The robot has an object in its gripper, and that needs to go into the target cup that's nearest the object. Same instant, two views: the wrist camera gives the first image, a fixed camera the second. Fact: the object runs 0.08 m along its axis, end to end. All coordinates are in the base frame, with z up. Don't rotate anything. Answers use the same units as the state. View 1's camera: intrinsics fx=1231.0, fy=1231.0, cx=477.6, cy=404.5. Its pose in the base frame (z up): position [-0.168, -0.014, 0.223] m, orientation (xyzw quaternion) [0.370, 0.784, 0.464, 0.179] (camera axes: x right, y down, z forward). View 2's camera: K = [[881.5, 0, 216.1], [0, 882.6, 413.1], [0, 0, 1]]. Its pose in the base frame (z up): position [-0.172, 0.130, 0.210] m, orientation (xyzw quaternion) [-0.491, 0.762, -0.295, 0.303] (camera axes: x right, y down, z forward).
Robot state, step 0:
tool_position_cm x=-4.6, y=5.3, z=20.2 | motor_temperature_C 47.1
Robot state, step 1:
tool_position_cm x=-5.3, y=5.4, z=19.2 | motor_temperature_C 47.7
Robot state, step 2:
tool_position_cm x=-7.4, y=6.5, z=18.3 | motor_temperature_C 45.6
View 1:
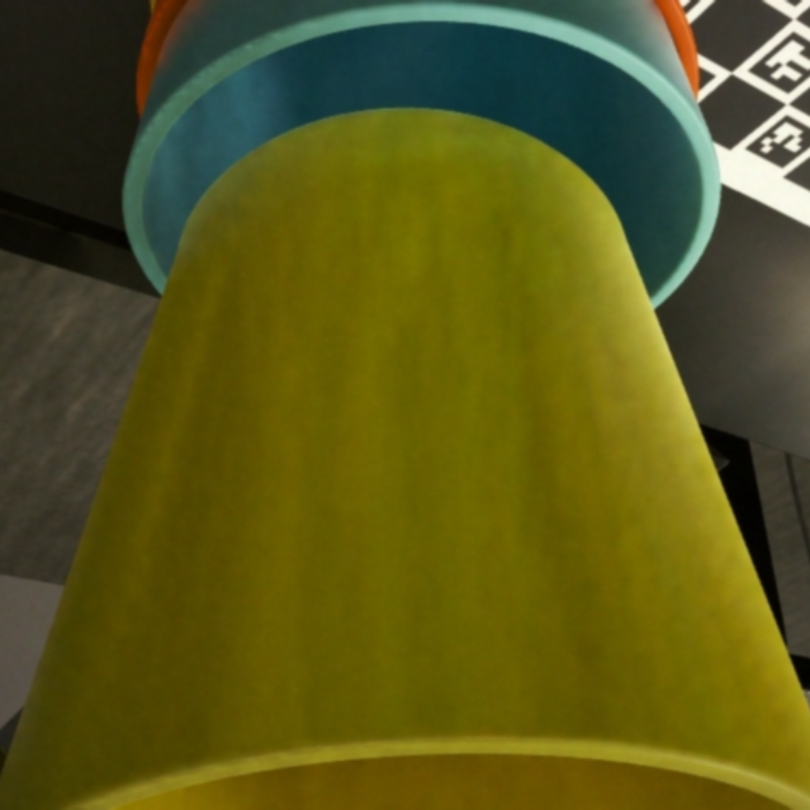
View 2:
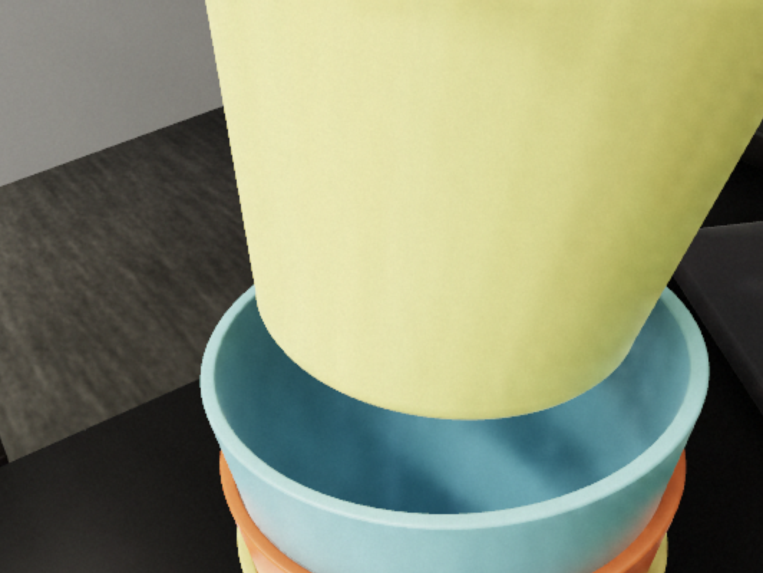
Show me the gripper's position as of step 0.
x=-4.6, y=5.3, z=20.2

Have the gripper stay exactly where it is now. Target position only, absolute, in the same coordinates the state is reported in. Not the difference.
x=-7.4, y=6.5, z=18.3

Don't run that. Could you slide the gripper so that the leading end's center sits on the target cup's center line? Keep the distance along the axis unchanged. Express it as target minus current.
x=-0.3, y=0.2, z=0.0
